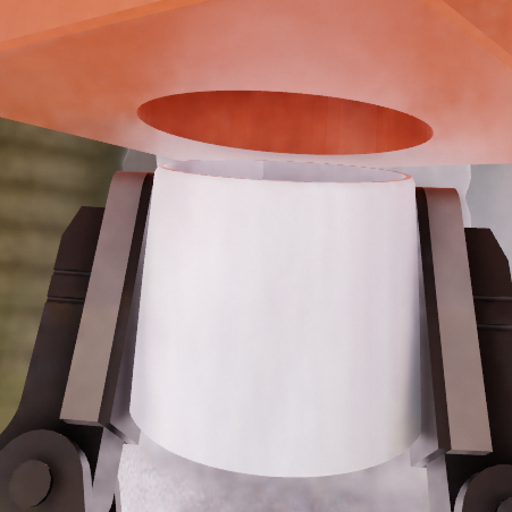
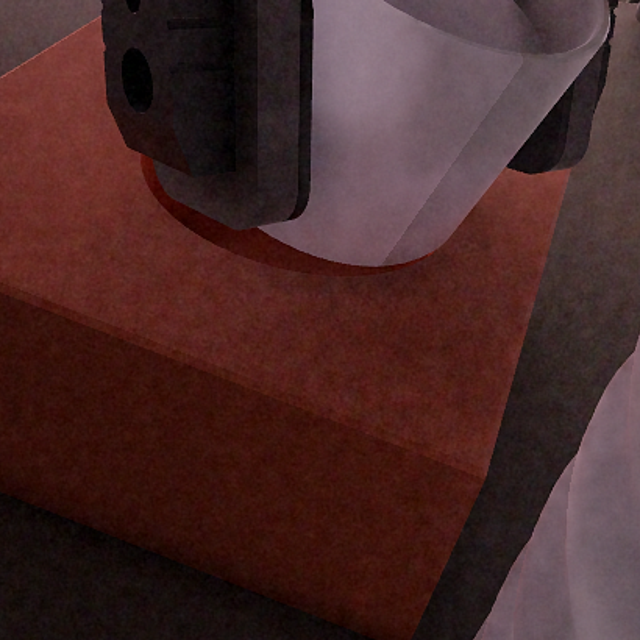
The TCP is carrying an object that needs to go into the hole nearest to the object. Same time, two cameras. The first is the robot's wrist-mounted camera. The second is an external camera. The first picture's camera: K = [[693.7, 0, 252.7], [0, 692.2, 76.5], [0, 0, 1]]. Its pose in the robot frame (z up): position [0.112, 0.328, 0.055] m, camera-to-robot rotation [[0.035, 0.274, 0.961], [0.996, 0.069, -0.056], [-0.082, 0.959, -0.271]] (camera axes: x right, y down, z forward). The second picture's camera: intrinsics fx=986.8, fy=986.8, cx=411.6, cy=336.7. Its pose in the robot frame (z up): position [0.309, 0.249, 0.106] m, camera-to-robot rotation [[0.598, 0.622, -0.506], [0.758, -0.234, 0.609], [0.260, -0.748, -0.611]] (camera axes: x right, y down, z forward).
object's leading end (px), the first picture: (283, 169)
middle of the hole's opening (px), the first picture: (282, 128)
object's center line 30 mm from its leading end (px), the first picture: (276, 365)
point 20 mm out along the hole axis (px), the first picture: (273, 263)
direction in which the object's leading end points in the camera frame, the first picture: [0.04, -1.00, 0.05]
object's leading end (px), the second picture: (328, 157)
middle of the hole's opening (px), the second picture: (302, 178)
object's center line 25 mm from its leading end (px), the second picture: (403, 5)
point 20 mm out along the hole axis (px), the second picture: (332, 46)
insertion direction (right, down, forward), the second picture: [-0.26, 0.75, 0.61]
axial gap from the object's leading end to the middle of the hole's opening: 5.6 mm
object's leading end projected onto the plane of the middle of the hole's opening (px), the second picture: (320, 192)
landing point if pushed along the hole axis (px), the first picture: (286, 133)

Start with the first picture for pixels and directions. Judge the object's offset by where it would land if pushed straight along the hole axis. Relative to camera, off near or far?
Far

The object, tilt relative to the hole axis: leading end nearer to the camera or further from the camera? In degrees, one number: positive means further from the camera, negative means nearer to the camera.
-13

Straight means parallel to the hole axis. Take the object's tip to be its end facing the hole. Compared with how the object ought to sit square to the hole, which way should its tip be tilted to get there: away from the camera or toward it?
Away from the camera

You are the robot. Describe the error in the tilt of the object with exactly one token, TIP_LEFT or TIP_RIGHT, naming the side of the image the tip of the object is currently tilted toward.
TIP_LEFT

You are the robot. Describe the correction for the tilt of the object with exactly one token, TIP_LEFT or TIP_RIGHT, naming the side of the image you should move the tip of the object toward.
TIP_RIGHT

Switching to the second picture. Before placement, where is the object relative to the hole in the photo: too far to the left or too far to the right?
It's too far to the right.

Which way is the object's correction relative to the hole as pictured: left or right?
Left
